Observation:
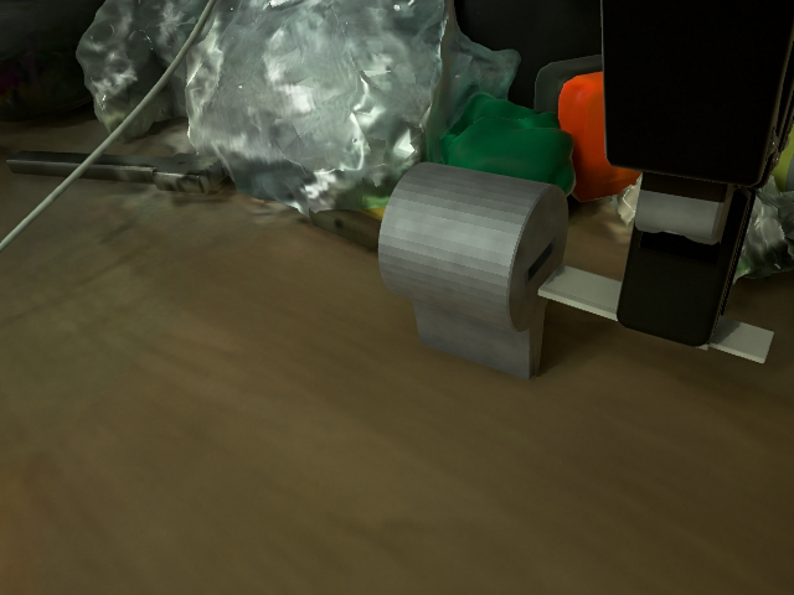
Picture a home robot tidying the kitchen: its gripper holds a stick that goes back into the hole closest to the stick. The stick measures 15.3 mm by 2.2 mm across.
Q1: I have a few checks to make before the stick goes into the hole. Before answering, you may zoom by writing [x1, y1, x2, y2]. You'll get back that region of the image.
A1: [494, 80, 794, 380]
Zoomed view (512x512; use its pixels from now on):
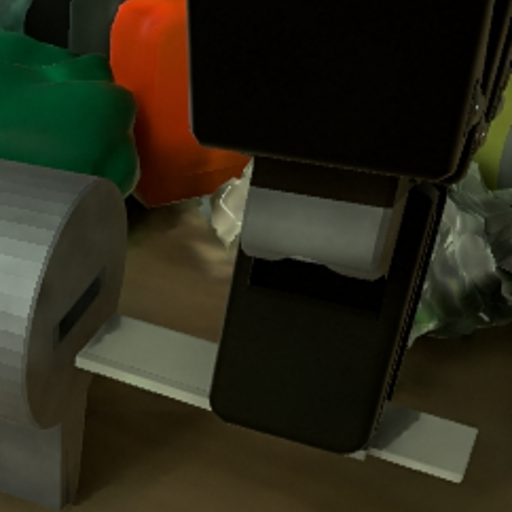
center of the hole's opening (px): [80, 307]
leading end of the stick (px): [94, 338]
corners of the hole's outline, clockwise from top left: [101, 270], [100, 291], [58, 345], [58, 323]
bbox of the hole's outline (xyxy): [58, 270, 101, 345]
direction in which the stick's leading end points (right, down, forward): [-0.83, -0.31, 0.47]
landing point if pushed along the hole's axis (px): [75, 333]
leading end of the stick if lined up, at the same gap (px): [99, 311]

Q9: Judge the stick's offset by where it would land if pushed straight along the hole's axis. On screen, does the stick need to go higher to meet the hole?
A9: Yes

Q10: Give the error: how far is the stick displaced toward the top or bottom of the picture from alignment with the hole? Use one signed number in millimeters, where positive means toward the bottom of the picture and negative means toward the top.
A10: +4.3 mm

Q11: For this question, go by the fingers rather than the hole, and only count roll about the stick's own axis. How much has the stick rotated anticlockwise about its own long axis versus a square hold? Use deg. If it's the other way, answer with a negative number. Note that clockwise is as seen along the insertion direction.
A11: 13

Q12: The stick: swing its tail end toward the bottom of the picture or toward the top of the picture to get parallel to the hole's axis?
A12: up

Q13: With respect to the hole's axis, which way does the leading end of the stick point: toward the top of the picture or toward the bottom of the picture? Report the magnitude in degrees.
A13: 3 degrees up

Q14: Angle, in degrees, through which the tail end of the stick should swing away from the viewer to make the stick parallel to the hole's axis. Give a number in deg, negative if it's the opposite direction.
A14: -1
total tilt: 3 degrees
